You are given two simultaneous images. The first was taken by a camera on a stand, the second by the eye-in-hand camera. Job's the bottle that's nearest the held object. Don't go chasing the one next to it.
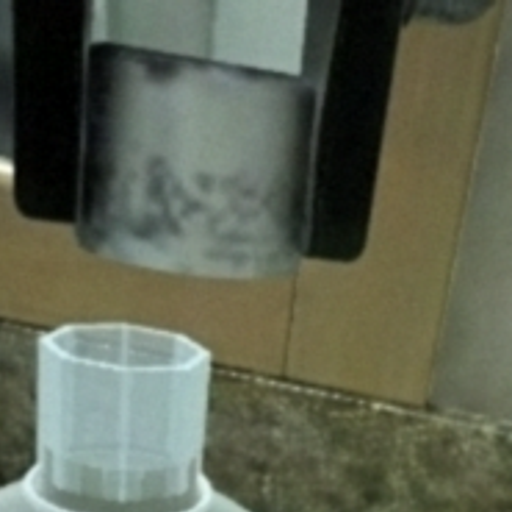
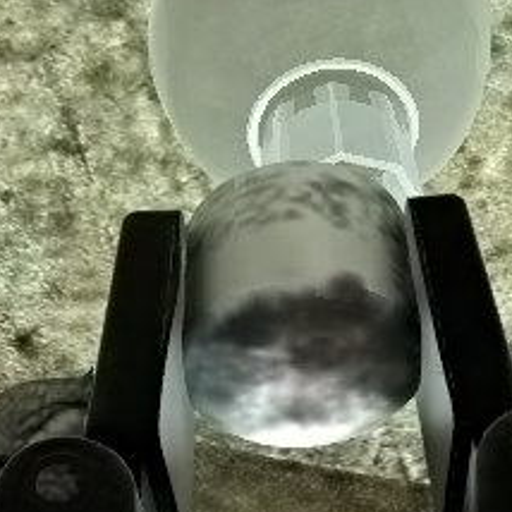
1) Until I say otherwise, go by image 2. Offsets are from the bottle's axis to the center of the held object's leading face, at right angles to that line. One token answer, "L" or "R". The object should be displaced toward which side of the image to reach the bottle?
R
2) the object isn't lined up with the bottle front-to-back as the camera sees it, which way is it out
forward, toward the camera
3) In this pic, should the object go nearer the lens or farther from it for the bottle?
Farther
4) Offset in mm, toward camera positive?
7.7 mm
